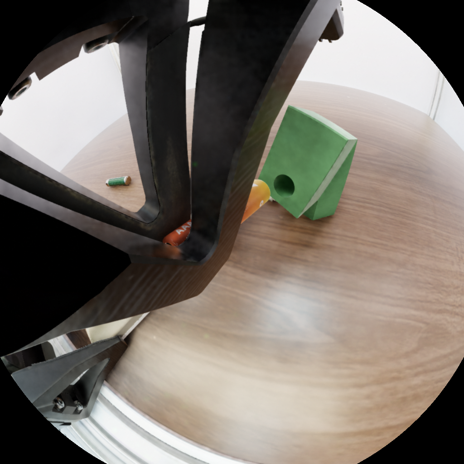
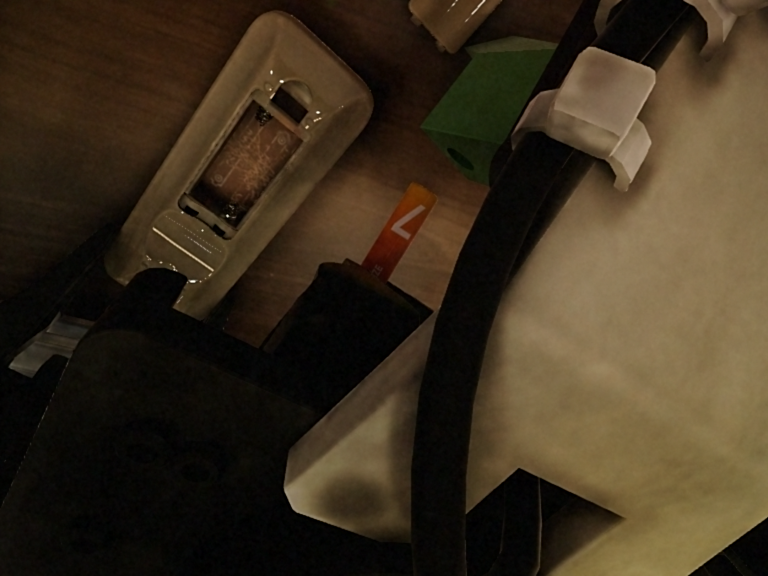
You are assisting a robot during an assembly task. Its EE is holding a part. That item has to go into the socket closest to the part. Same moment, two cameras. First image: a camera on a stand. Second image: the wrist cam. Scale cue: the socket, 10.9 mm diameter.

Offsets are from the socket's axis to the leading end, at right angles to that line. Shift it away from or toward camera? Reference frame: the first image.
Toward

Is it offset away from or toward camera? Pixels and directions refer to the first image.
Away

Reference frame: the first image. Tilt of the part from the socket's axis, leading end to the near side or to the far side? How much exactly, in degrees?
Far side, 4 deg

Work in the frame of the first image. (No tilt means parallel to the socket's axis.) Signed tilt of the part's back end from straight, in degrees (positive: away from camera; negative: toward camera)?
-4°

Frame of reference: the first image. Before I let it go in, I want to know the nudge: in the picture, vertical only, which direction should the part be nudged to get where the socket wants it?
Down

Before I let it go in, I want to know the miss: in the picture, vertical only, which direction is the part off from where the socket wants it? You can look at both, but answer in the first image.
Up

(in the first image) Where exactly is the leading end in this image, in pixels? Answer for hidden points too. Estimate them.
[259, 190]

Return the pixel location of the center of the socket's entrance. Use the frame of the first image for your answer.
[283, 186]

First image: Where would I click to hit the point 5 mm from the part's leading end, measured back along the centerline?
[253, 195]

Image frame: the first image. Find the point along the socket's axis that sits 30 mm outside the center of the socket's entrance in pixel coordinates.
[239, 209]

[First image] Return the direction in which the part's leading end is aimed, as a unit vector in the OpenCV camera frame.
[0.60, -0.52, 0.61]

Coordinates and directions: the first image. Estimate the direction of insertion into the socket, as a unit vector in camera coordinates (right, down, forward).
[0.69, -0.44, 0.57]

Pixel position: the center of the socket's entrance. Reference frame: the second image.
[460, 159]

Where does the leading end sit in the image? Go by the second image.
[425, 190]

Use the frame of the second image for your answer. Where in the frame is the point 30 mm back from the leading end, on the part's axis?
[376, 269]

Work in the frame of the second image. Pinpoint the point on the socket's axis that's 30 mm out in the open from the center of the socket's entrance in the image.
[402, 232]

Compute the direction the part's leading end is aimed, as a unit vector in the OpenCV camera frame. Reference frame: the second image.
[0.53, -0.84, -0.12]

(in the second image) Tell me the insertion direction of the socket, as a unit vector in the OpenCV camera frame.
[0.62, -0.78, -0.05]

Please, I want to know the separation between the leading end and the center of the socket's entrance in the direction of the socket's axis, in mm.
14.9 mm

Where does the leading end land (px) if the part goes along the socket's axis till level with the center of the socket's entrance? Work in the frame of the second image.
[454, 152]

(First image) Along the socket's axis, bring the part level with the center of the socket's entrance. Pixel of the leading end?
[278, 181]
